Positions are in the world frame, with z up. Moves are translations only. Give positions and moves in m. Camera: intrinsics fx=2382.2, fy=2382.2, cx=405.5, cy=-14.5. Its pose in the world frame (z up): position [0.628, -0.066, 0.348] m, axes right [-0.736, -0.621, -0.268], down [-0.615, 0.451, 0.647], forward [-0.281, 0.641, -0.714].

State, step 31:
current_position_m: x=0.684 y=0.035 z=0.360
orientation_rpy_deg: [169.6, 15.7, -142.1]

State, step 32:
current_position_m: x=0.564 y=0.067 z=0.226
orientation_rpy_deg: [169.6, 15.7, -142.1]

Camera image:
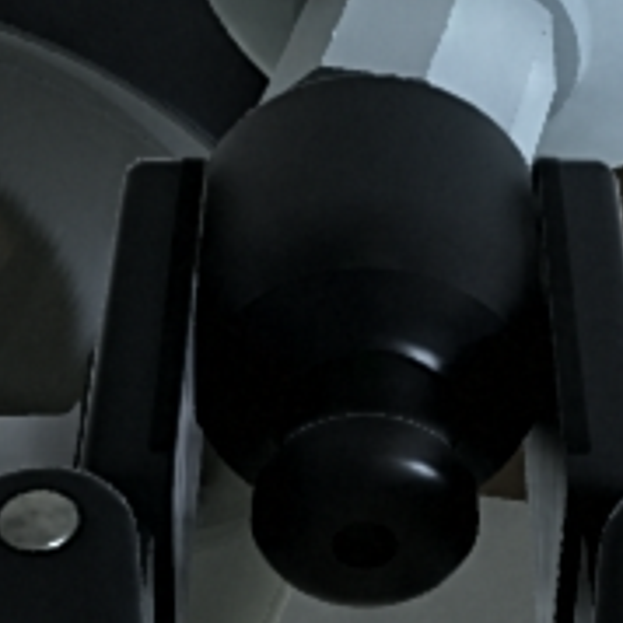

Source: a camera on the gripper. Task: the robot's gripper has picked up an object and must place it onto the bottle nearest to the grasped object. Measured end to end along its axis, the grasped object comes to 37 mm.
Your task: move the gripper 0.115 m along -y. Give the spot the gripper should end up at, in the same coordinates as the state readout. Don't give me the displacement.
x=0.564 y=-0.048 z=0.226
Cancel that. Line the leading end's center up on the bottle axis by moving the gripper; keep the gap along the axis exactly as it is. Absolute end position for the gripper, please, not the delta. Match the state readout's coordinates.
x=0.564 y=0.067 z=0.226
